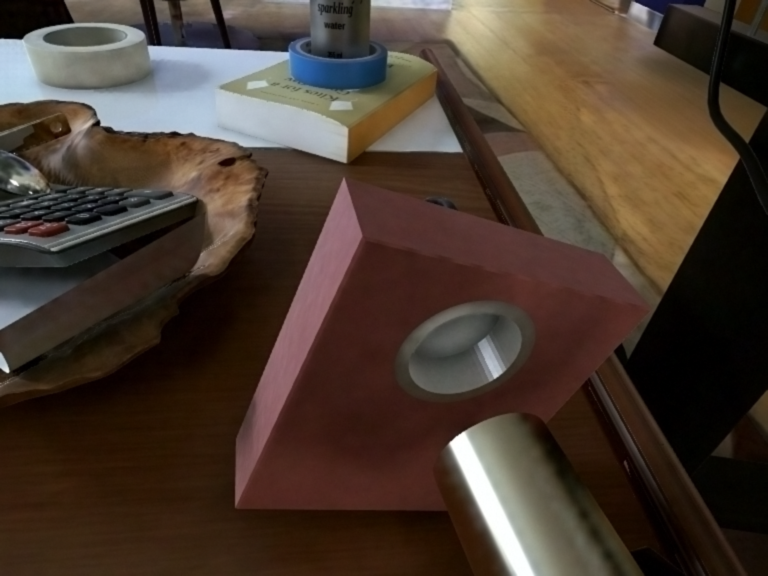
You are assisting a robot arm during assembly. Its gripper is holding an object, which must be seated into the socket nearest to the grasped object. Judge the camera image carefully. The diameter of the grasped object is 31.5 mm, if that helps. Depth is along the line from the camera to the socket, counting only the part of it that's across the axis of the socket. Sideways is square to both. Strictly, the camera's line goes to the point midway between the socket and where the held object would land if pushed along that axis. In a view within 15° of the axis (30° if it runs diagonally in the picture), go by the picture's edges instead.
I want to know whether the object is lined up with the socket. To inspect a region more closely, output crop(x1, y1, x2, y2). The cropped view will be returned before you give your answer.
crop(300, 156, 720, 576)
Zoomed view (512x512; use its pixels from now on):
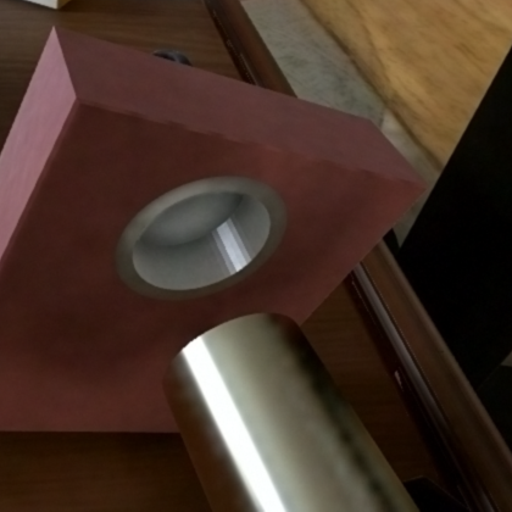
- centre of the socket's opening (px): [202, 243]
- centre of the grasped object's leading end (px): [232, 362]
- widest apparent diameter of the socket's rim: 144 px
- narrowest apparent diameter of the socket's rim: 89 px
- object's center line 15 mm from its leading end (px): [267, 428]
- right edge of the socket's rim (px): [269, 216]
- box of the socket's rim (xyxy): [132, 190, 270, 289]
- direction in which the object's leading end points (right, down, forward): [-0.29, -0.60, 0.74]
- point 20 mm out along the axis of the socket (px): [233, 315]
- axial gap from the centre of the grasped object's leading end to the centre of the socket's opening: 24.6 mm
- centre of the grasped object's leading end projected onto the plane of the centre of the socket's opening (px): [195, 272]
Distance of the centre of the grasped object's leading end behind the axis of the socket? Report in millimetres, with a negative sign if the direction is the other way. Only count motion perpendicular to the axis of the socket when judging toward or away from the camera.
9.3
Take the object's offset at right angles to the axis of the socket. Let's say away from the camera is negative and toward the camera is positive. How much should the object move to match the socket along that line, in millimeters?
+9.3 mm
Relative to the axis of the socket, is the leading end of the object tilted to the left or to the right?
left
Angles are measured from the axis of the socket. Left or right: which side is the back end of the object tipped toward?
Right
